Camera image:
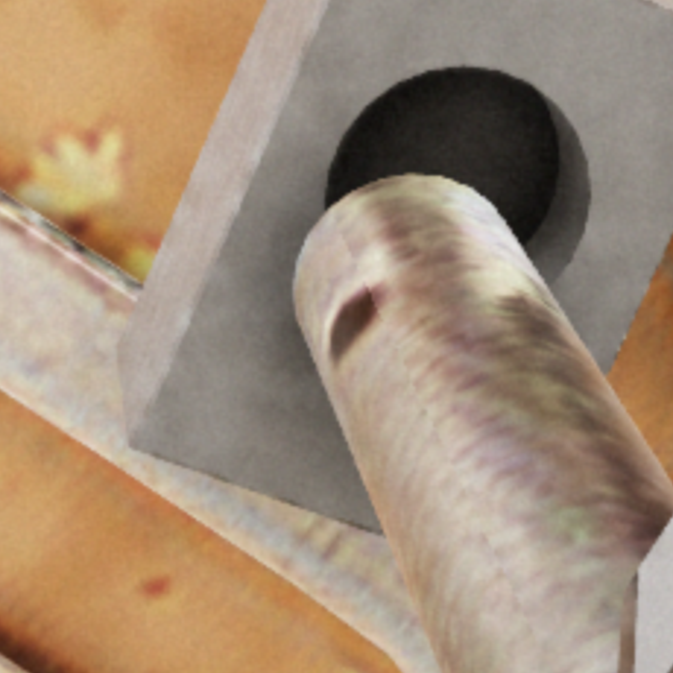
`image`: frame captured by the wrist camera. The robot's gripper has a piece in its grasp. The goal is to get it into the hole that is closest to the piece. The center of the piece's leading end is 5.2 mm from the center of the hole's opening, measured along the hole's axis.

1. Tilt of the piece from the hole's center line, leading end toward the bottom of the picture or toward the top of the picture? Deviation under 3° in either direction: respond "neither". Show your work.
Leading end at x=407, y=283
50 mm back along its center line: x=556, y=571
If it were straight, that would be at x=533, y=505
The difference has a component of 69.8 px toward the bottom of the picture
At about 14.48 px/mm, that's 69.8 / 14.48 = 4.8 mm
Its tail end leans asin(4.8 / 50) = 6° that way, so its leading end points toward the top of the picture
So: up
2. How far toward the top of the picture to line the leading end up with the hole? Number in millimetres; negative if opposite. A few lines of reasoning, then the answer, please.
Leading end at x=407, y=283, hole at x=459, y=198
Gap along the axis ≈ 5.2 mm
Pushed straight in, it lands at x=397, y=266
Its miss has a component of 63.9 px toward the bottom of the picture
Scale that way ≈ 11.03 px/mm
Offset = 63.9 / 11.03 = 5.8 mm
So: 5.8
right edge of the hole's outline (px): x=591, y=192
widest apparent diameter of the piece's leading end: 232 px
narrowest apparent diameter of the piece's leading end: 209 px
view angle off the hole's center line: 18°
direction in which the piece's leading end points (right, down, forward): [-0.22, -0.29, 0.93]
